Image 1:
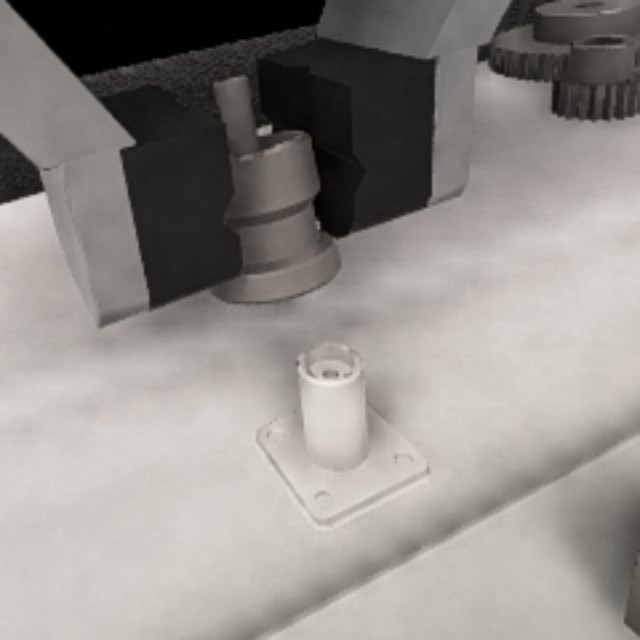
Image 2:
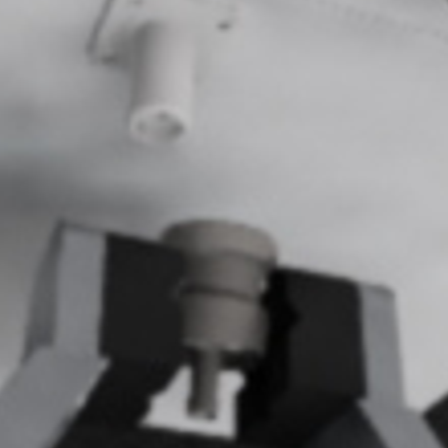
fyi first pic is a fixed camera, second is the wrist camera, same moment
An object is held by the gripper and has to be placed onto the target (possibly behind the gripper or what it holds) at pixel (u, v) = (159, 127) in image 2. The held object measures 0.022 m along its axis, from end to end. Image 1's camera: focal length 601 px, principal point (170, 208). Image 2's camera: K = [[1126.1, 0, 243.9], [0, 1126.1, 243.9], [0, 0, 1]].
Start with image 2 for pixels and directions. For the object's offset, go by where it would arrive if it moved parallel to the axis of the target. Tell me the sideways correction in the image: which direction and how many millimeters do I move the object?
Left, 8 mm
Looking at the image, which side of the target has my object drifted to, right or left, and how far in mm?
Right, 8 mm
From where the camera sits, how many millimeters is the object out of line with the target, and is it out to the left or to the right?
8 mm, to the right
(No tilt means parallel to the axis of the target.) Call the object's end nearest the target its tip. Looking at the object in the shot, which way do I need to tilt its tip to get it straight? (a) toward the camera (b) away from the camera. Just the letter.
b
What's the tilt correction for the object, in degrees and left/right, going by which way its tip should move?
4° left
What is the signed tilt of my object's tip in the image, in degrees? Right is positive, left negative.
4°
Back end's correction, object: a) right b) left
a
